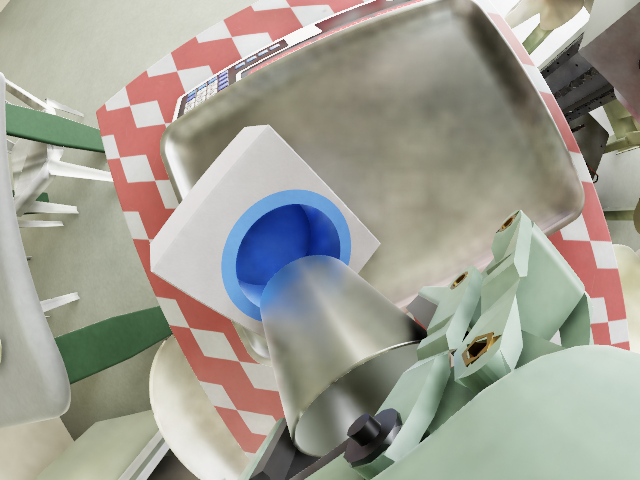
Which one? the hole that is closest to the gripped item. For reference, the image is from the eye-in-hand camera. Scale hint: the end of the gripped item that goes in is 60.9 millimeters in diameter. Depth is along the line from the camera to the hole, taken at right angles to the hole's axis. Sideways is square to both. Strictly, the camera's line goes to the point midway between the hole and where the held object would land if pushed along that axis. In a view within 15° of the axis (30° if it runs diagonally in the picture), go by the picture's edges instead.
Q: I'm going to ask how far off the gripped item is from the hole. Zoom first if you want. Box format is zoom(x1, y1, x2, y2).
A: zoom(150, 110, 480, 440)
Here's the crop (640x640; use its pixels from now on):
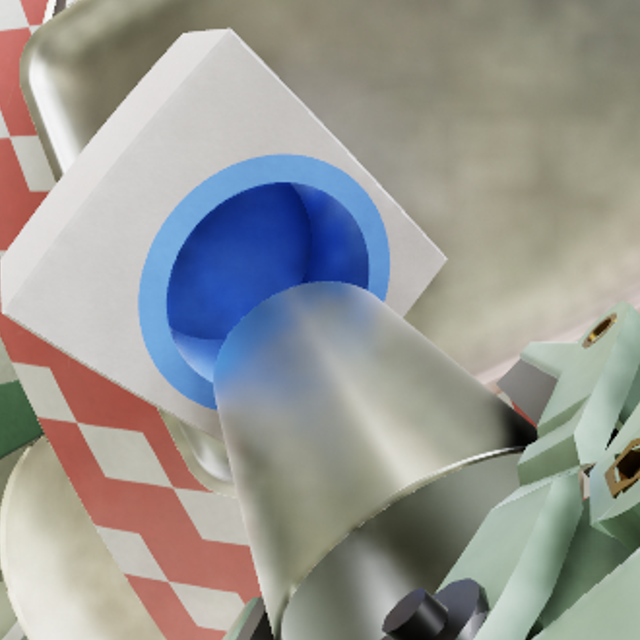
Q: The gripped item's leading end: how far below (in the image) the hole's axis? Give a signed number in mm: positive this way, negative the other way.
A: 9.3
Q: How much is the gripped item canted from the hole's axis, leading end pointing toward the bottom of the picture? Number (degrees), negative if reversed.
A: -10
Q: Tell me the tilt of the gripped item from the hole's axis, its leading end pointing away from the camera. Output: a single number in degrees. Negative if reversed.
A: 0
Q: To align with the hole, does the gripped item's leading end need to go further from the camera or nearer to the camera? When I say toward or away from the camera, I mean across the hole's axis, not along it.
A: nearer
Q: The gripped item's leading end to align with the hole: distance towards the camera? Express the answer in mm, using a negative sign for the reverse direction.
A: 15.8
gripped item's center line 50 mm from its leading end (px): (388, 494)
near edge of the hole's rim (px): (199, 221)
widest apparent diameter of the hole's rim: 222 px
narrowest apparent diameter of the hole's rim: 188 px
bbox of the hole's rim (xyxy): [166, 182, 369, 391]
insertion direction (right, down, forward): [-0.49, -0.29, 0.82]
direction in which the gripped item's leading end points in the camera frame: [-0.37, -0.41, 0.83]
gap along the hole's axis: 13.9 mm
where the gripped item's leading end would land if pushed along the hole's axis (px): (286, 346)
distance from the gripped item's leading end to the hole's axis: 18.3 mm
